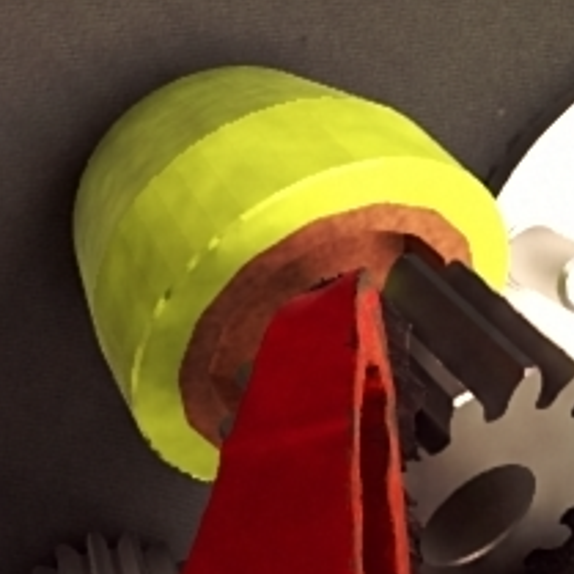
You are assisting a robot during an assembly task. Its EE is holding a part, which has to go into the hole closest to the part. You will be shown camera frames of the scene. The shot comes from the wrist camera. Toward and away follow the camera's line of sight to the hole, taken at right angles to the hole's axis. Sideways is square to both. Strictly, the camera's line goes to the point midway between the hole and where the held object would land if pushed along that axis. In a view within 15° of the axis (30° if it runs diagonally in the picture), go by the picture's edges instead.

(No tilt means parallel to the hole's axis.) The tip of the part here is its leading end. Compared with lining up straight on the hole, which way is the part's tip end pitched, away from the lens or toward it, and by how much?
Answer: Away from the lens, 4.9°

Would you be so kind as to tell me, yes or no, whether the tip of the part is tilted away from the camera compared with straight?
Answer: Yes

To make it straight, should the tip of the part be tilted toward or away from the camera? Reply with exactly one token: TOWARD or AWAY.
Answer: TOWARD

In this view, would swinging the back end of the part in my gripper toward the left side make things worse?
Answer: No

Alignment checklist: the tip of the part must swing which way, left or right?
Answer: right

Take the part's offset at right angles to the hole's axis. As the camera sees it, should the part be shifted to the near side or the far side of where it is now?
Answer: the far side

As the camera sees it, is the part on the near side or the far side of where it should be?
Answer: the near side
